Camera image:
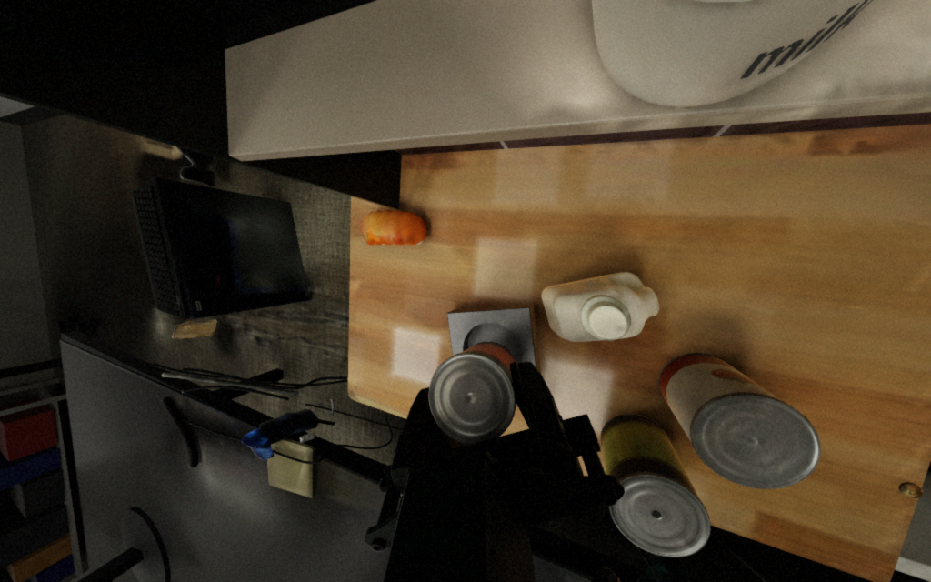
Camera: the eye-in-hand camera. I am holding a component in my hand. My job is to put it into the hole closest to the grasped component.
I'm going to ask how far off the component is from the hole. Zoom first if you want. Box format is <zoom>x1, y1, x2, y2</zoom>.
<zoom>370, 270, 580, 480</zoom>
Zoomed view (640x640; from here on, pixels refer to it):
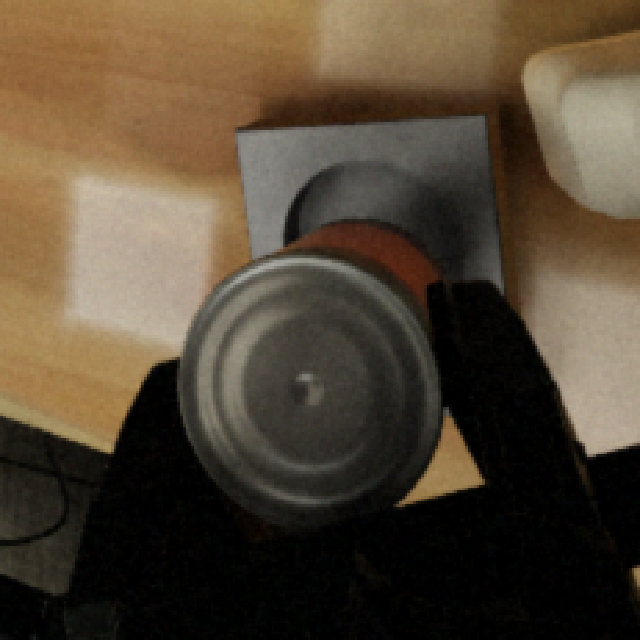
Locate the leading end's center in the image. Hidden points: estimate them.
(361, 313)
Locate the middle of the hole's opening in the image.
(369, 252)
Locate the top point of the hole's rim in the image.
(370, 160)
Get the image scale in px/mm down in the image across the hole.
3.9
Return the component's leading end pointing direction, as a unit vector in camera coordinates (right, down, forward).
[0.23, 0.09, 0.97]
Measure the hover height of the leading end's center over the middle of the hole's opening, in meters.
0.0199 m
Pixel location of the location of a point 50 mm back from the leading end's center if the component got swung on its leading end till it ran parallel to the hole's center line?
(275, 419)
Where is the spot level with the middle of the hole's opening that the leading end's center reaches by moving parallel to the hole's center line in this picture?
(385, 283)
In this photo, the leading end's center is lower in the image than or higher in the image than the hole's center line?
Lower
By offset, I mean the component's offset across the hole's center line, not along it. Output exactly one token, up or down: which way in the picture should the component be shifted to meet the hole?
up
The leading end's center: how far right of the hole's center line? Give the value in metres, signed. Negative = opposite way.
0.0042
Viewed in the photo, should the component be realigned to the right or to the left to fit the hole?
Left
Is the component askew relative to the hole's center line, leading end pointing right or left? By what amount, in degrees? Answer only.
Left, 9 degrees
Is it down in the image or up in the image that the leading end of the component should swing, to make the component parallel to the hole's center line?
Up
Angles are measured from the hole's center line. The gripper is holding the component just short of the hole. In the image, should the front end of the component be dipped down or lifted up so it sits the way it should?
up
